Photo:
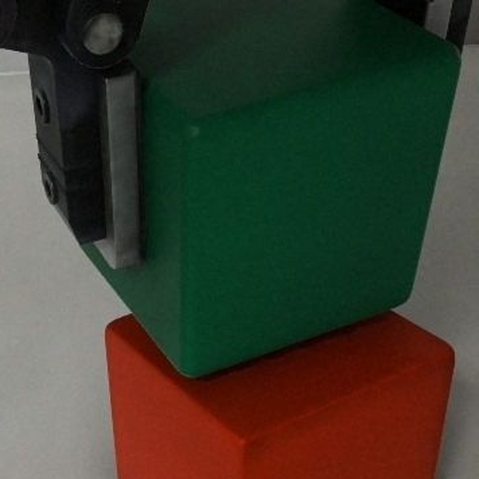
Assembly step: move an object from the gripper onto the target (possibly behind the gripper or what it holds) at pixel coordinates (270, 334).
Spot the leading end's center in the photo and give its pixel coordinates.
(234, 274)
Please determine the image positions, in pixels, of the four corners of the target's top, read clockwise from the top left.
(101, 322), (293, 251), (461, 347), (240, 443)
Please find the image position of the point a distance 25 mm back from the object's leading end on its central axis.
(240, 164)
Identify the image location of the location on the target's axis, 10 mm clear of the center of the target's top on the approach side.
(271, 289)
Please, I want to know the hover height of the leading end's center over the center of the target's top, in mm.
6.4 mm
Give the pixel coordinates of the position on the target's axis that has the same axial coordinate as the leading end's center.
(271, 306)
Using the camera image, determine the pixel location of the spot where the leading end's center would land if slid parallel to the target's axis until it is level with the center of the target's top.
(234, 302)
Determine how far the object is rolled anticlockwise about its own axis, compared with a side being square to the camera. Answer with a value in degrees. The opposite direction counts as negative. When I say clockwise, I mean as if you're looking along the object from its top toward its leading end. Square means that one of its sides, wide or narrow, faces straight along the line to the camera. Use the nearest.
32
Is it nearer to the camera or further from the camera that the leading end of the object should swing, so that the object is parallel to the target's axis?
nearer
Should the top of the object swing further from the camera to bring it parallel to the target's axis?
yes
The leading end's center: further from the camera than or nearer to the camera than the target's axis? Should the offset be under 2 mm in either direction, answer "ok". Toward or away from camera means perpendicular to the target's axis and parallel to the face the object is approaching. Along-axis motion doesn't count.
further
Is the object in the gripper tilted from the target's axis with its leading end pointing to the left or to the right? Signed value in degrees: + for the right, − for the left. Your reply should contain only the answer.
-3
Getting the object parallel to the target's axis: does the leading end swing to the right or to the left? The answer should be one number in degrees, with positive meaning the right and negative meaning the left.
3
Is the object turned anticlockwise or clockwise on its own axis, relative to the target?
clockwise
